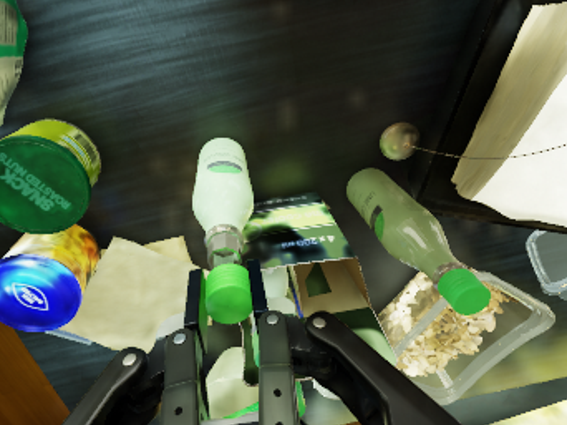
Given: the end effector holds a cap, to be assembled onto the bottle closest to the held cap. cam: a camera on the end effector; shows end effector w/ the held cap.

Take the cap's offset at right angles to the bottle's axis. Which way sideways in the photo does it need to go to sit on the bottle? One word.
left

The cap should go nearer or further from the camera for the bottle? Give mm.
Nearer, 2.2 mm.

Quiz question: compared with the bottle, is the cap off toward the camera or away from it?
Away from it
